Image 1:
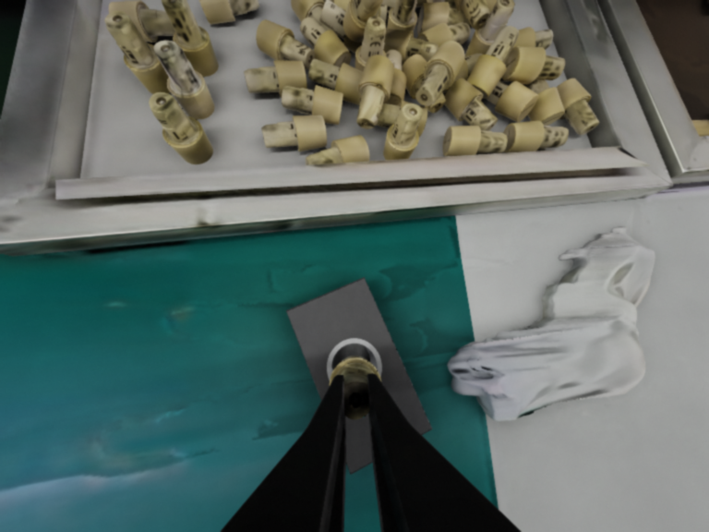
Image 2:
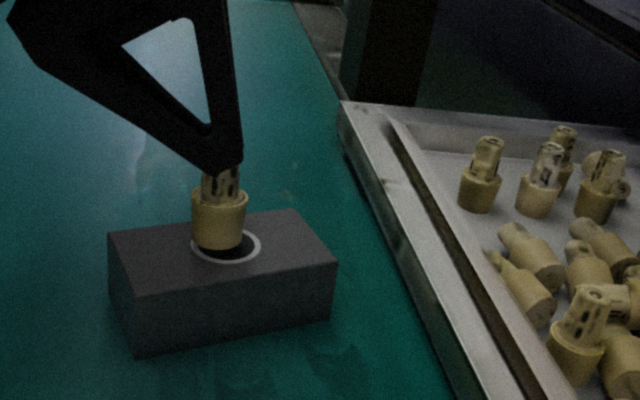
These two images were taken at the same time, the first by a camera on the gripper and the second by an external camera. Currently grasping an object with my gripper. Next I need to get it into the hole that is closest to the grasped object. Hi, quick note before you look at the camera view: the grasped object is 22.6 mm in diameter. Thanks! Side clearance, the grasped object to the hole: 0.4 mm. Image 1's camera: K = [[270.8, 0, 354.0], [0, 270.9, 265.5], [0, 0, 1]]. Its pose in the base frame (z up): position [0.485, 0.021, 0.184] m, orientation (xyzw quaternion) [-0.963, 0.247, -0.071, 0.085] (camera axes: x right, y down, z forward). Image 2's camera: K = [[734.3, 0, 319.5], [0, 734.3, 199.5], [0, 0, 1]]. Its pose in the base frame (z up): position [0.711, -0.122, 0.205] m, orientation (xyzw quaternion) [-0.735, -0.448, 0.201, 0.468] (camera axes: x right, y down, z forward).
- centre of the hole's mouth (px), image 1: [354, 367]
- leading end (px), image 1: [355, 376]
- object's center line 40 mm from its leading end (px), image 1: [356, 399]
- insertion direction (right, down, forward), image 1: [-0.10, 0.20, 0.98]
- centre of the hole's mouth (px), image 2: [226, 244]
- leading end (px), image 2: [216, 238]
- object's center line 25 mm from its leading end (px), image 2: [220, 182]
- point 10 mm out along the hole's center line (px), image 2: [227, 223]
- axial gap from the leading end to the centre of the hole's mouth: 2.2 mm
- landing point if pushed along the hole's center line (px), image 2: [216, 243]
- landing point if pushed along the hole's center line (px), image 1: [354, 375]

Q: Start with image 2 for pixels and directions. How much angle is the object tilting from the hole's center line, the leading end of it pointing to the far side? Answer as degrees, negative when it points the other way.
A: -5

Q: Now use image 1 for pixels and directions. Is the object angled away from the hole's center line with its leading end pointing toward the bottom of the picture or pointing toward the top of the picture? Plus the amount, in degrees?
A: 0 degrees
